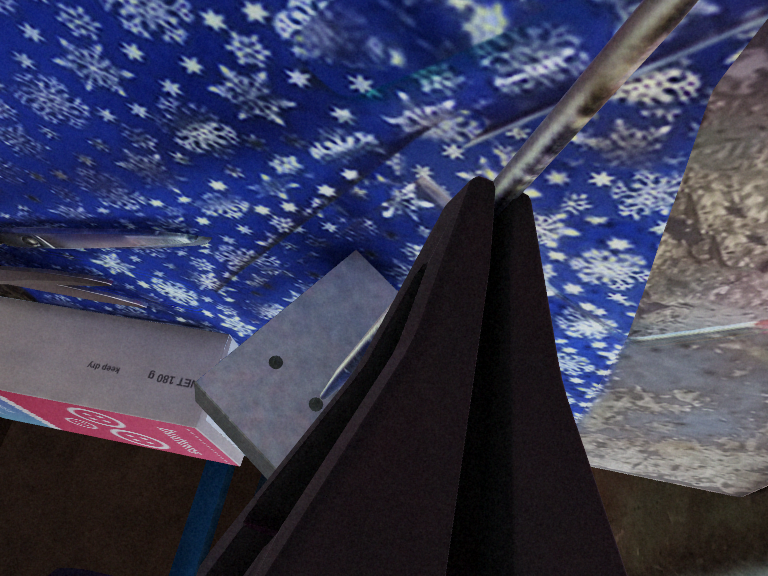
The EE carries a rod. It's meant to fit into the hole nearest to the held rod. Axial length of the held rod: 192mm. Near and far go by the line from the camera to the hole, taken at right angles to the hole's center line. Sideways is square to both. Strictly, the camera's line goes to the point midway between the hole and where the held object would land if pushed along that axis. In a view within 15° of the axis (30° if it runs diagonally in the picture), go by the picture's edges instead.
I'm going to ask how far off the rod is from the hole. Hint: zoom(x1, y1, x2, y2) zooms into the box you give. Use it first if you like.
zoom(280, 360, 380, 460)
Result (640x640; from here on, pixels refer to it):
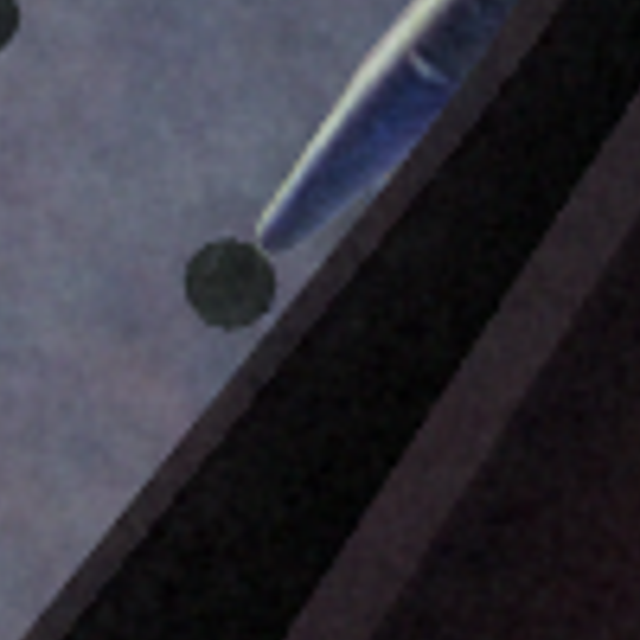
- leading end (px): (273, 241)
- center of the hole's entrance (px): (230, 283)
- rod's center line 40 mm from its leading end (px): (462, 25)
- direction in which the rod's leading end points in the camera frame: [-0.29, 0.38, 0.88]
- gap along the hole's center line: 20.1 mm
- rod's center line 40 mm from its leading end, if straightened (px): (414, 9)
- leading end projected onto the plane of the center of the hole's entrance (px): (218, 332)
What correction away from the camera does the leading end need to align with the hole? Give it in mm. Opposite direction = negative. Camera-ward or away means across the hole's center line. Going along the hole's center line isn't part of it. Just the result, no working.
2.7
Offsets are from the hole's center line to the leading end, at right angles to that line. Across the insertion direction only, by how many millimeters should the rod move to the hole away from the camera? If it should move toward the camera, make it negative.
+2.7 mm
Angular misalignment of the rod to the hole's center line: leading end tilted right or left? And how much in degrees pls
left, 3°
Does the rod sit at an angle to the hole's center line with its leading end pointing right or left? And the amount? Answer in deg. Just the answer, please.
left, 3°
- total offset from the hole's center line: 2.8 mm
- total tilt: 3°
